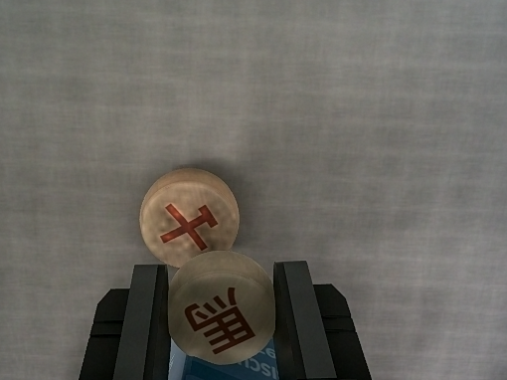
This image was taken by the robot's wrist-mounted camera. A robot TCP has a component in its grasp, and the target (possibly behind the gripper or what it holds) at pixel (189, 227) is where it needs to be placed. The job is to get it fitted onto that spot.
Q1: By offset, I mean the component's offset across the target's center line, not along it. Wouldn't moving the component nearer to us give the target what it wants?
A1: Yes
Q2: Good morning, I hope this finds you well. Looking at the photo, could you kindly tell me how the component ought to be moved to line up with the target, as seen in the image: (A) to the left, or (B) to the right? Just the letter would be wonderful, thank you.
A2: A
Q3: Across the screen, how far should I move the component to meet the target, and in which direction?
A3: 8.0 mm to the left
